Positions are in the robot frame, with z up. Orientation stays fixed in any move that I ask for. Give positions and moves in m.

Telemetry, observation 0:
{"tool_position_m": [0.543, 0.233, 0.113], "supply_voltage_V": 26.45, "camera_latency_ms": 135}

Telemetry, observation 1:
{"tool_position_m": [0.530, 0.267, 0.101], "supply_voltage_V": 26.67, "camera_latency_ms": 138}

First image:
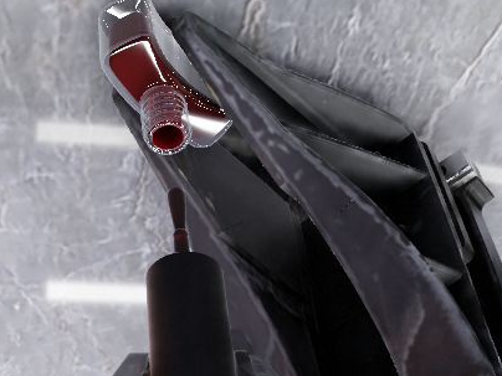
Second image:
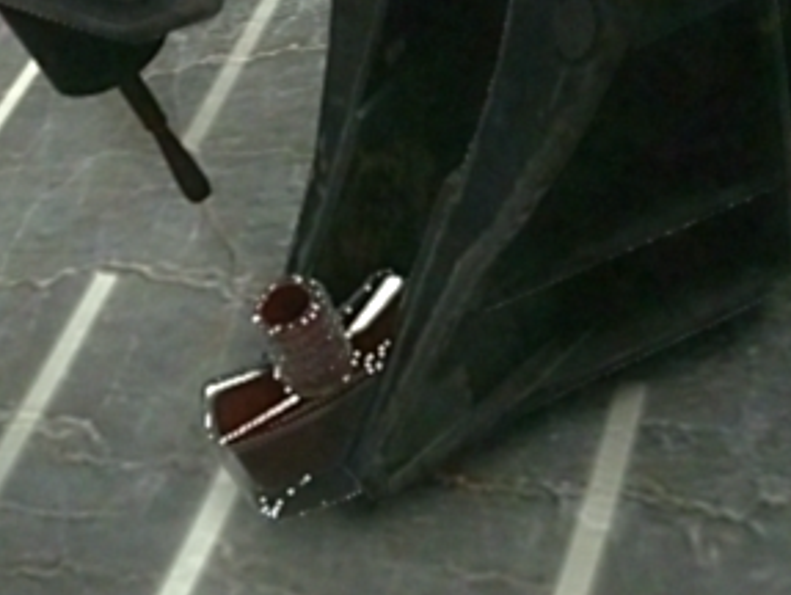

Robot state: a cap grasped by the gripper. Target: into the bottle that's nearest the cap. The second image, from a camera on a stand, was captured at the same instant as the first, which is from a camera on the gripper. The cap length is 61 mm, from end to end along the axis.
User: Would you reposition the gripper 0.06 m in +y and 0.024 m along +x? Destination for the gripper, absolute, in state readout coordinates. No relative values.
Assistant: [0.554, 0.327, 0.101]

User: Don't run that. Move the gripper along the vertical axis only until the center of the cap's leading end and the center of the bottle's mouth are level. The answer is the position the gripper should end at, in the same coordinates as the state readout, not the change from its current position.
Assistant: [0.530, 0.267, 0.078]

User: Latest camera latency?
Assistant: 138 ms
